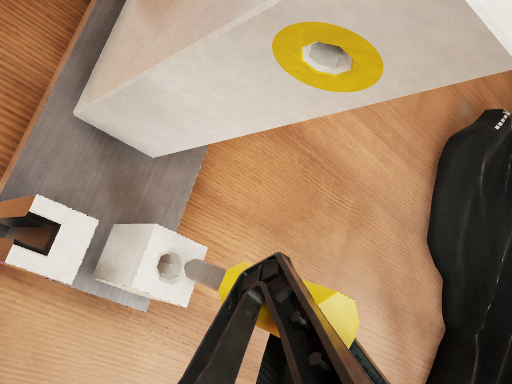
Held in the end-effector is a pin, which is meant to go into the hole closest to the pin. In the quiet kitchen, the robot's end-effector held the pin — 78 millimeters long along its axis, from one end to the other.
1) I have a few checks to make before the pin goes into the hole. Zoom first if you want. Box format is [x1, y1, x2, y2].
[130, 200, 260, 330]
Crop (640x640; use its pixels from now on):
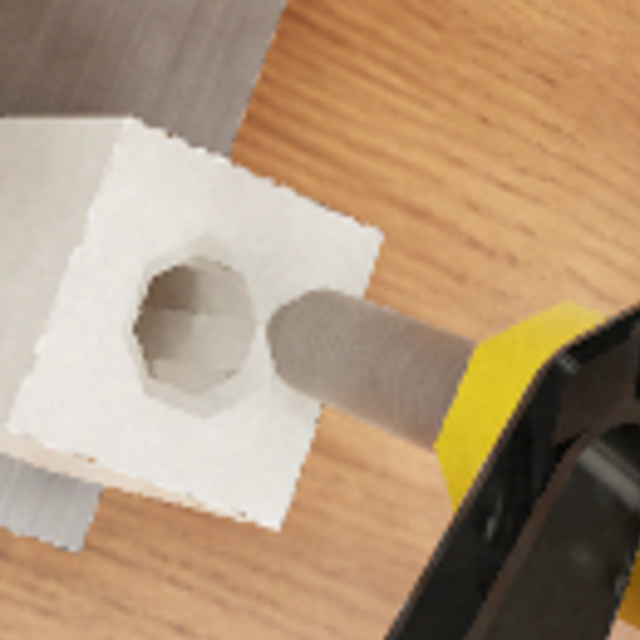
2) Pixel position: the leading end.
[288, 329]
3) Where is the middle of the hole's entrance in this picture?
[206, 326]
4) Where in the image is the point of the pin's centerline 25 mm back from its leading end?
[459, 398]
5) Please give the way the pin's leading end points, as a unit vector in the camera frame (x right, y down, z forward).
[-0.57, -0.06, 0.82]
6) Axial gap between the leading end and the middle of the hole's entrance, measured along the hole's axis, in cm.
0.17 cm
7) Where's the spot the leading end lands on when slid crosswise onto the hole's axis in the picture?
[217, 327]
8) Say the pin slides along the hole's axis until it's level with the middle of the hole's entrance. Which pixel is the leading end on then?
[277, 327]
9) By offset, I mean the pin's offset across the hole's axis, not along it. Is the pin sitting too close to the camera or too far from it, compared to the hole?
Too far
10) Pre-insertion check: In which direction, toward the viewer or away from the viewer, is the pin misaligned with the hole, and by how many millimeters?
Away from the viewer, 6.0 mm
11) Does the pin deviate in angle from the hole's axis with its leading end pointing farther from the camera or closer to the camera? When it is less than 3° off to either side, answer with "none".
none
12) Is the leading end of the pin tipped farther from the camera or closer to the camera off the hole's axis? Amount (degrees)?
farther, 1°
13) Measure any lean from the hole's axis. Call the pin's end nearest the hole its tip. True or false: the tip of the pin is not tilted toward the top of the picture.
False
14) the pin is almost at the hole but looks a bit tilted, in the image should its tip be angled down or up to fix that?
its tip should be angled down.
